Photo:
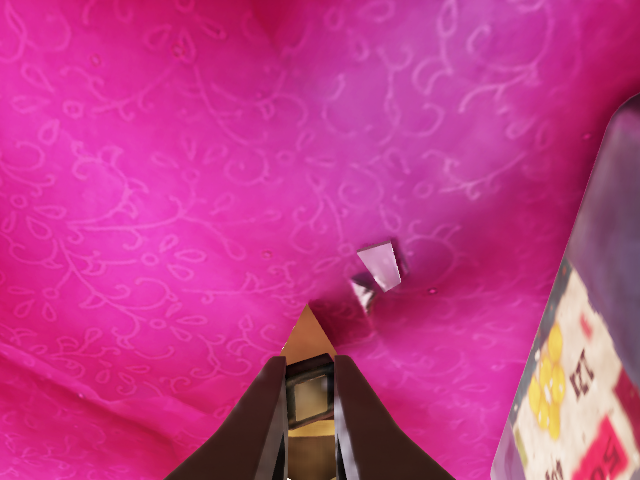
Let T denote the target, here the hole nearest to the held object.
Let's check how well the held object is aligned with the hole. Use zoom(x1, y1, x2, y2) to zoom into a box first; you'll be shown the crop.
zoom(260, 350, 380, 470)
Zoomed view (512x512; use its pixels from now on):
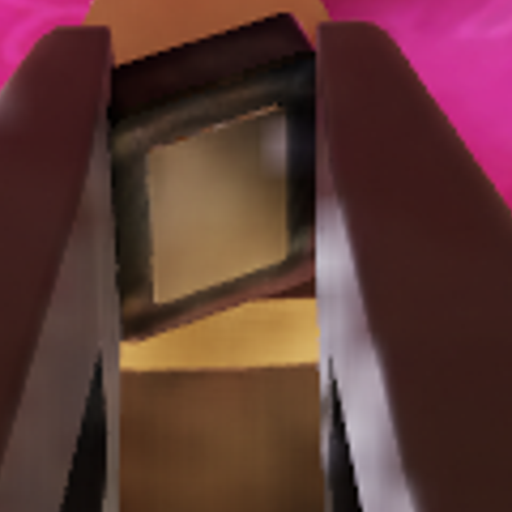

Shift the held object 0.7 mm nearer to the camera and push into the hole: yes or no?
No. Roll the held object 21° clockwise, as seen from its back end. Then make that move, and slide it straight in.

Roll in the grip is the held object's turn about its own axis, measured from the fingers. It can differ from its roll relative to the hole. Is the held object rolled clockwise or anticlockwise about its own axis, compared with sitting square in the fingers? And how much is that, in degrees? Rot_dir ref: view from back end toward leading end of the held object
anticlockwise, 23°
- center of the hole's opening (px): [215, 334]
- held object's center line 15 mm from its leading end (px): [203, 74]
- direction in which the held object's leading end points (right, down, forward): [0.01, 0.84, 0.55]
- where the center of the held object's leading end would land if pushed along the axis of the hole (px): [211, 322]
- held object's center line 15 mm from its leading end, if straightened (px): [206, 80]
